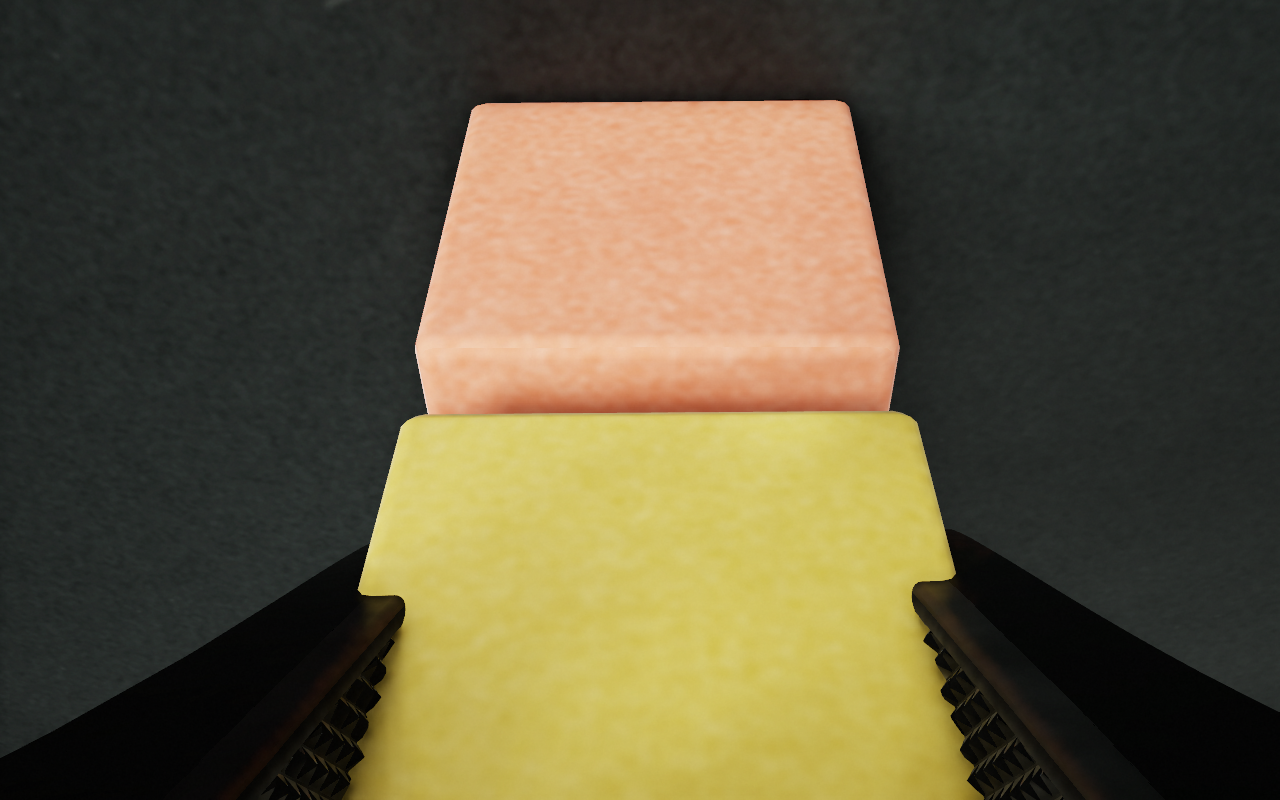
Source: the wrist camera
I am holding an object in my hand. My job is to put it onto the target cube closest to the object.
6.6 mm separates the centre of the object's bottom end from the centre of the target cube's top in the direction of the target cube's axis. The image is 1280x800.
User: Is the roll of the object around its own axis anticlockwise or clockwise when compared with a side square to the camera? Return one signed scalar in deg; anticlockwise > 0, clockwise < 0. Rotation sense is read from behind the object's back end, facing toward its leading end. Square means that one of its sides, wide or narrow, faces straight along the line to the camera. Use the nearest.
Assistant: 1
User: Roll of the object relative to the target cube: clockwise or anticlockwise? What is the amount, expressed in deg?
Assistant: 0°
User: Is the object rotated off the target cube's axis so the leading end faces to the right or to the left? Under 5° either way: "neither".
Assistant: neither
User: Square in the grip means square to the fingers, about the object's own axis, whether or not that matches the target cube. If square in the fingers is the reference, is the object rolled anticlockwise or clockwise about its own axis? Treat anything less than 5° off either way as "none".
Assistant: none
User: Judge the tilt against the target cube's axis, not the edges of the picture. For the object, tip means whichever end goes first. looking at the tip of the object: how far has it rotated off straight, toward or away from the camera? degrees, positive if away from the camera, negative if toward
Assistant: +4°
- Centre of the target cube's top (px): (656, 512)
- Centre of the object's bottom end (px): (660, 580)
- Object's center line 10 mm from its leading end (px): (660, 688)
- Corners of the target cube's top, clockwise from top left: (409, 346), (903, 348), (852, 642), (467, 637)
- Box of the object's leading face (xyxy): [400, 402, 917, 718]
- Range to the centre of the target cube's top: 9.5 cm
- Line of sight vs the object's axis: 48°
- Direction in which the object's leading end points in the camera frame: [0.02, -0.63, 0.78]
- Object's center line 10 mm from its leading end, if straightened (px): (658, 694)
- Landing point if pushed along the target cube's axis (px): (662, 514)
